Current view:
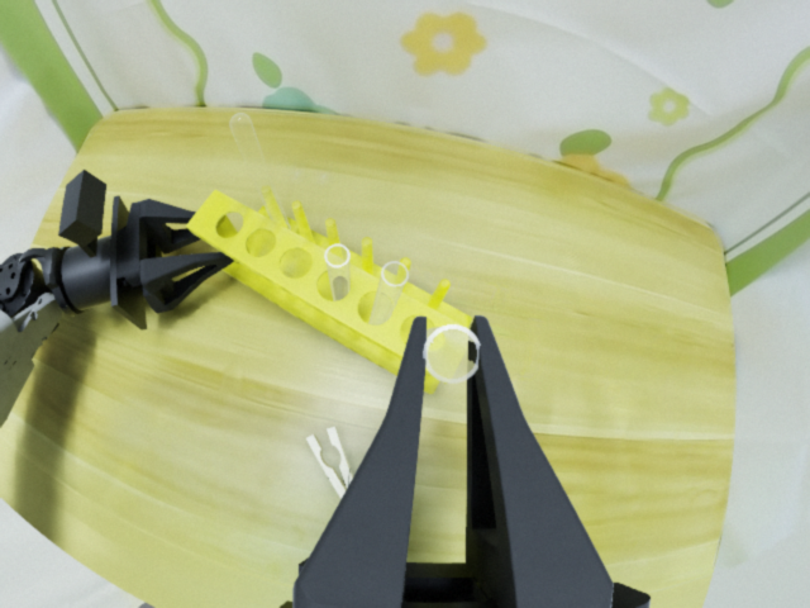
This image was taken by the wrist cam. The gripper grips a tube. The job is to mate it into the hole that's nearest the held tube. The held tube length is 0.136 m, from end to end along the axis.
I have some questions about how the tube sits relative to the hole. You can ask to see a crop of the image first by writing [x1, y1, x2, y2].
[360, 280, 490, 410]
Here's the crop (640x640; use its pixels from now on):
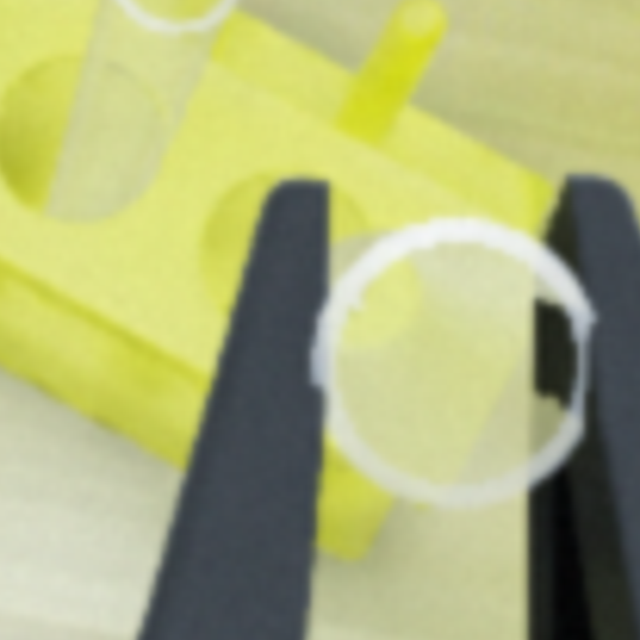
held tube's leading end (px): [361, 291]

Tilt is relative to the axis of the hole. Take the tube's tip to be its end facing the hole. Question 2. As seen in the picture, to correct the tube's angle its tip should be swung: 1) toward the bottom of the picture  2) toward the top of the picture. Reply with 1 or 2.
1

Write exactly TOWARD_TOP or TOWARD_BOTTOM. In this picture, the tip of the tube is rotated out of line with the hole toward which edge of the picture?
TOWARD_TOP
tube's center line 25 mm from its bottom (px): [369, 297]
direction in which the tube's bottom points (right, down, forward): [0.04, 0.07, 1.00]

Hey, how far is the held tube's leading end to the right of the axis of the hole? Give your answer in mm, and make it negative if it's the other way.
8.1
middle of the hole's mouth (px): [289, 256]
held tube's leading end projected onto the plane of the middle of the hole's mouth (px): [350, 304]

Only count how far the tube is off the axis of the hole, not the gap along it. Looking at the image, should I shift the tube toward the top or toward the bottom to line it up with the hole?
Shift it toward the top of the image.

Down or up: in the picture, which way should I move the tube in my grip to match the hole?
up

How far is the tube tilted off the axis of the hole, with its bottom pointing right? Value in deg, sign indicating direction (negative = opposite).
7.2

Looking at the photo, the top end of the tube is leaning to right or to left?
left
